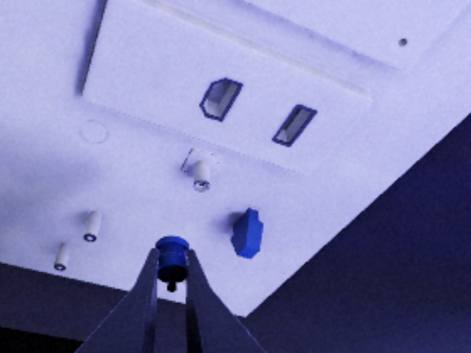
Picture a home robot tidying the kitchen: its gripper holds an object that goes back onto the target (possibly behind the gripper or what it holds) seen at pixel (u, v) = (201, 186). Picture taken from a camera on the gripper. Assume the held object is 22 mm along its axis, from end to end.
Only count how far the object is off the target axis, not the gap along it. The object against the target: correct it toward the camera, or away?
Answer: away
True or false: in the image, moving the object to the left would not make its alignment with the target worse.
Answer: False
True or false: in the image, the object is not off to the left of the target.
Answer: False
